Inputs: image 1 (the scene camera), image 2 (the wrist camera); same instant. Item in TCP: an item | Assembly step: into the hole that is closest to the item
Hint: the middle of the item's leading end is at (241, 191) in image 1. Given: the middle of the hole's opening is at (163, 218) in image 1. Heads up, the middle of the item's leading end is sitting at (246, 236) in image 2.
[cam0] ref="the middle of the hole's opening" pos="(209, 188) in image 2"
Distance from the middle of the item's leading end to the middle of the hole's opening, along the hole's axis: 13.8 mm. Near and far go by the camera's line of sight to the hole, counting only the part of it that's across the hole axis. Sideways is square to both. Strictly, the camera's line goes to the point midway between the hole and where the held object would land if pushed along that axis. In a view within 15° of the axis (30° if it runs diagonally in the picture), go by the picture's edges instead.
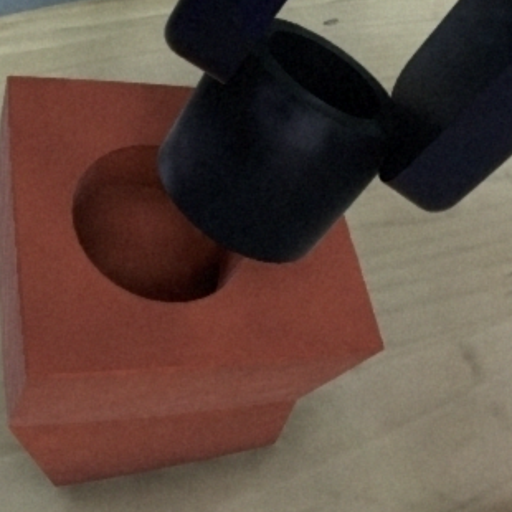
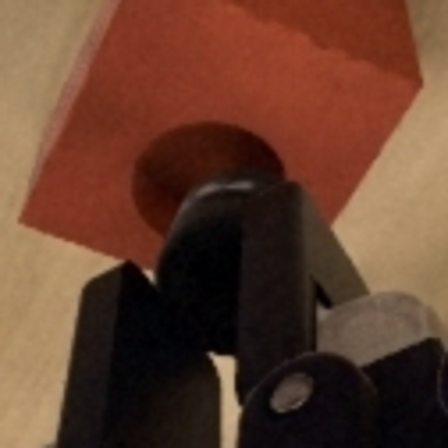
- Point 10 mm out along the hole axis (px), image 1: (188, 175)
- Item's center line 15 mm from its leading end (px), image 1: (315, 88)
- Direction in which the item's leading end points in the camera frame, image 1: [-0.40, 0.65, 0.65]
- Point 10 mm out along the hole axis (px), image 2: (206, 230)
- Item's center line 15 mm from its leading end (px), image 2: (233, 285)
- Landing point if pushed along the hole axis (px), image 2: (248, 178)
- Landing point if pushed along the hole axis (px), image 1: (199, 248)

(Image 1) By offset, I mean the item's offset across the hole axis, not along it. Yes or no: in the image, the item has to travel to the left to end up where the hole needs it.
Yes

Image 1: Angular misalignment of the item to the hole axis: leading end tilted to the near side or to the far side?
Near side

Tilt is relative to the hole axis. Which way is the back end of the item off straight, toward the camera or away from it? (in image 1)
Away from the camera, by 16°.

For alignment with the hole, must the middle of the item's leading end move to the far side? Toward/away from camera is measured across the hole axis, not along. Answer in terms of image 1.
Yes

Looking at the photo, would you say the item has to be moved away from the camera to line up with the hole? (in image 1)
Yes

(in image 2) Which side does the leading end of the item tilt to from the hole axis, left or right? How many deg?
Right, 6°

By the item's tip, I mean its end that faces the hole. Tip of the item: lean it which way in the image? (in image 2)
Left

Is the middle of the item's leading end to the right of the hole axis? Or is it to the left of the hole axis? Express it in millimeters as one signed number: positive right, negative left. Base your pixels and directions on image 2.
5.6

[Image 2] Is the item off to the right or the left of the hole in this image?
The right
